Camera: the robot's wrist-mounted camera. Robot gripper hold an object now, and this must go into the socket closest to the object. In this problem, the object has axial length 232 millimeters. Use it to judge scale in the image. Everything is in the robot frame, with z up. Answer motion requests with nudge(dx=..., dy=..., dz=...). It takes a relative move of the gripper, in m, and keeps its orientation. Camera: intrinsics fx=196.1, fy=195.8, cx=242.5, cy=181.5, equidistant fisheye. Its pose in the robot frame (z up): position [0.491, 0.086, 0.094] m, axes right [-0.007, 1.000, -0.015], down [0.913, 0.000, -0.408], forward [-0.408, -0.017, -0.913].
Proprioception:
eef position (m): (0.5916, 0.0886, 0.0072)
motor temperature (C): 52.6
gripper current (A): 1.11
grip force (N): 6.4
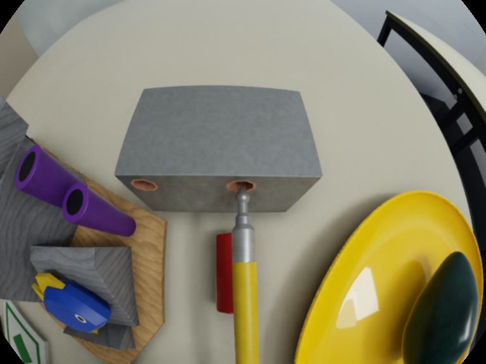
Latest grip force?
6.4 N
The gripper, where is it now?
(0.5916, 0.0886, 0.0072)
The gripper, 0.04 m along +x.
nudge(dx=0.0400, dy=0.0000, dz=0.0000)
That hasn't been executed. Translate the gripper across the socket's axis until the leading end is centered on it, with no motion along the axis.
nudge(dx=0.0000, dy=-0.0004, dz=-0.0005)
